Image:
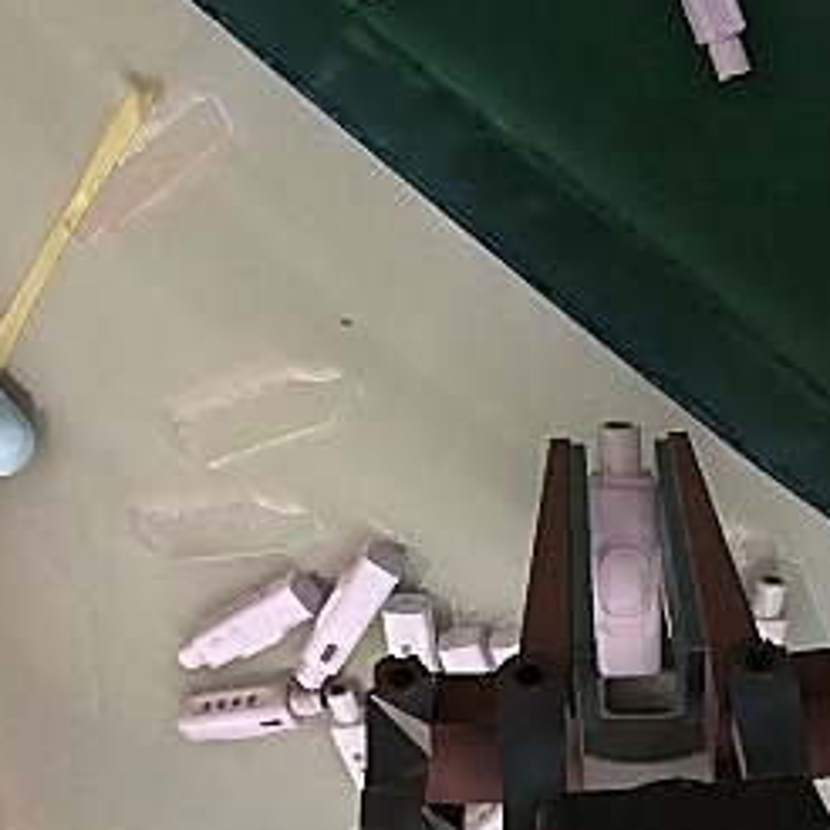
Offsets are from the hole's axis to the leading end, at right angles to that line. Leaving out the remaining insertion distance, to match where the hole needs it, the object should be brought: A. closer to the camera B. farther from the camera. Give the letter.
A
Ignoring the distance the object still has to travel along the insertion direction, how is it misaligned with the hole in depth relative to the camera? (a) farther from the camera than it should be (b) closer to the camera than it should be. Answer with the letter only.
a
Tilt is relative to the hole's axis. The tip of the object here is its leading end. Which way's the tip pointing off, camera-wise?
Toward the camera.
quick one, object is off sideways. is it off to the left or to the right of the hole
to the left
